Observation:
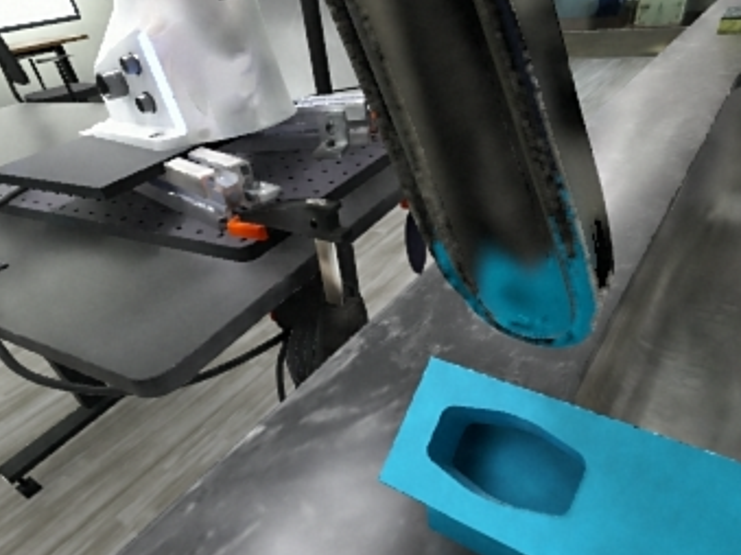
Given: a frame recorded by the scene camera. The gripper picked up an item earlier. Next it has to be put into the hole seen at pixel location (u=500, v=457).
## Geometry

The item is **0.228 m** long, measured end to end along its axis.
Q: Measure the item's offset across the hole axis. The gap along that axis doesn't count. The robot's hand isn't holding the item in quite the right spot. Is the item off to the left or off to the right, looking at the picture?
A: It's off to the right.
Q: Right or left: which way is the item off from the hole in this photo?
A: It's off to the right.
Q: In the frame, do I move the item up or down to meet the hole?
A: down
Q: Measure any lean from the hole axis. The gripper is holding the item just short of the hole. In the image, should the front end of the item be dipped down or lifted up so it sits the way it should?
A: up
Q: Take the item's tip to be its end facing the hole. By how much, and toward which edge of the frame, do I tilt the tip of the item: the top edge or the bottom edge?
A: 4° toward the top edge
